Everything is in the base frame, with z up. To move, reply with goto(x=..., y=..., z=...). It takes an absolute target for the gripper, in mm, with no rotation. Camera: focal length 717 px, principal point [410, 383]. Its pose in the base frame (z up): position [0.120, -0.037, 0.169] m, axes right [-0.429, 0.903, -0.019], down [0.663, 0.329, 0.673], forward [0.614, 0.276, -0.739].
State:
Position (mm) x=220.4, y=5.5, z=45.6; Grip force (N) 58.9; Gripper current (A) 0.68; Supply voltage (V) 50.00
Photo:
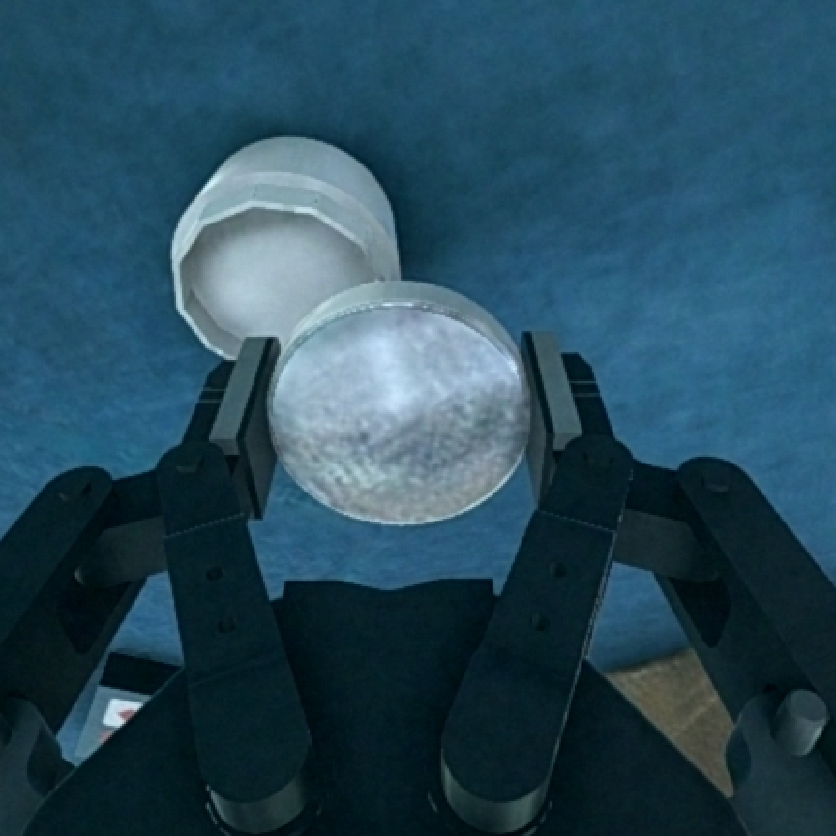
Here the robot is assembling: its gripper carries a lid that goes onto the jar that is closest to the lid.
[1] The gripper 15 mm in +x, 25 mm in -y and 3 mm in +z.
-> goto(x=235.4, y=-19.5, z=48.6)
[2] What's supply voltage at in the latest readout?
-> 50.00 V
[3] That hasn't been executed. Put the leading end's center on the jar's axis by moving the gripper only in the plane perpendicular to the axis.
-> goto(x=220.3, y=-25.5, z=45.6)
